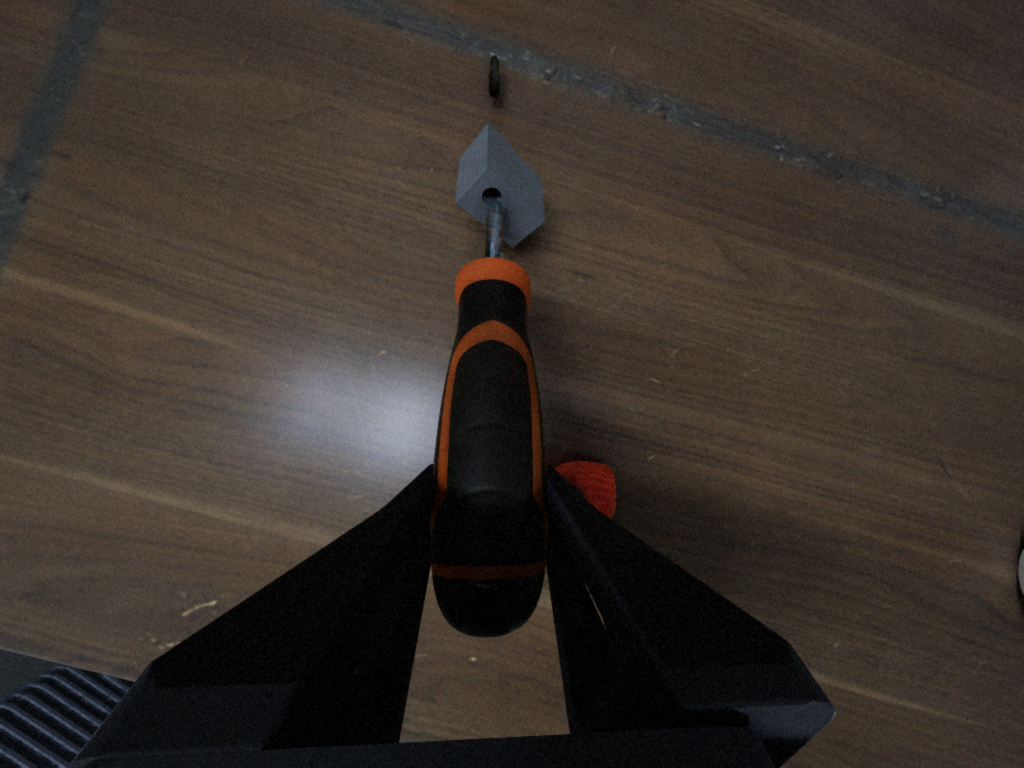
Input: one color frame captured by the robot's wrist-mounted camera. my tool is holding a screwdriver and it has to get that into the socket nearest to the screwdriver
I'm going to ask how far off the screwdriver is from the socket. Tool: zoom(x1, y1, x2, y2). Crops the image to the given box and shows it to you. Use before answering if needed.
zoom(440, 150, 540, 250)
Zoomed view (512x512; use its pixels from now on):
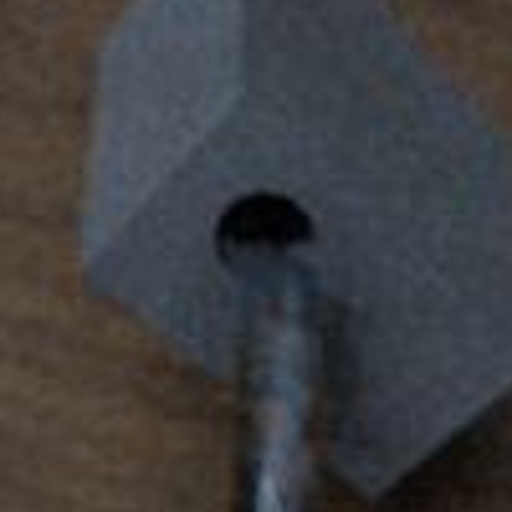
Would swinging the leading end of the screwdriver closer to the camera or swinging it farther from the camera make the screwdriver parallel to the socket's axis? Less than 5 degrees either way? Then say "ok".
ok
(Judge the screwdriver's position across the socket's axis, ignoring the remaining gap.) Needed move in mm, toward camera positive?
2.1 mm
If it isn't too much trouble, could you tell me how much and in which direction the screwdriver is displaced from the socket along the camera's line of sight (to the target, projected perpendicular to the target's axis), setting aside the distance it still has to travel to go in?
2.1 mm away from the camera
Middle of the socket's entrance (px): [265, 241]
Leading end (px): [280, 291]
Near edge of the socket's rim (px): [266, 191]
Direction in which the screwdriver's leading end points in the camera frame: [-0.01, -0.91, 0.41]
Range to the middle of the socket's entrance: 18.3 cm
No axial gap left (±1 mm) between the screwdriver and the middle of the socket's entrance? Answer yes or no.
No
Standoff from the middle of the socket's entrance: 4.2 mm
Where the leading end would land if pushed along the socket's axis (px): [281, 262]
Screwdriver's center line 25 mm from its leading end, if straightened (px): [276, 480]
